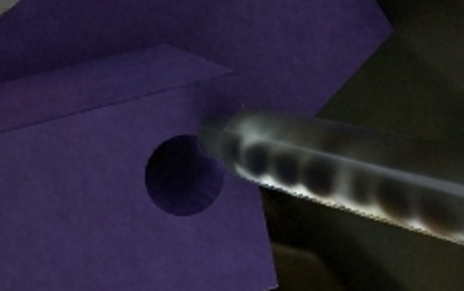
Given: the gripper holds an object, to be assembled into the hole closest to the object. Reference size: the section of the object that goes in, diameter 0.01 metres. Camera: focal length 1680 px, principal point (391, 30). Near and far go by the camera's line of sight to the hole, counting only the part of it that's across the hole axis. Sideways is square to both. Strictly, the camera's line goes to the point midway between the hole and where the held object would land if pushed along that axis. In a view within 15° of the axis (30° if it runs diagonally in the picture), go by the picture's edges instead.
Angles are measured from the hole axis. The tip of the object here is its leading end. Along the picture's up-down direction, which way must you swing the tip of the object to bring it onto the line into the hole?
Upward

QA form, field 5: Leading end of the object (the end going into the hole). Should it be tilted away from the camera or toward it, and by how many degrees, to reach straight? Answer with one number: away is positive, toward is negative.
3°

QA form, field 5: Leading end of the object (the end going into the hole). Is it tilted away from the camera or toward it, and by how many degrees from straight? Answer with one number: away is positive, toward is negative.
-3°

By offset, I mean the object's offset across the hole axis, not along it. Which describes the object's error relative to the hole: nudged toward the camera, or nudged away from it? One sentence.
It's nudged away from the camera.

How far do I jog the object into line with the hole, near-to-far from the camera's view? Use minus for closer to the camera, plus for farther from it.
-0.6 mm

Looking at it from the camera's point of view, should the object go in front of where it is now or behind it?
front

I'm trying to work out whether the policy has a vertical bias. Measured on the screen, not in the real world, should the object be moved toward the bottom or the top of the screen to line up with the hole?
Bottom

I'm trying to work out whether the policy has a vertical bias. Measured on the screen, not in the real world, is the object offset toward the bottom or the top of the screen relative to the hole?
Top

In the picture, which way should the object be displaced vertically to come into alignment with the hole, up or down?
Down
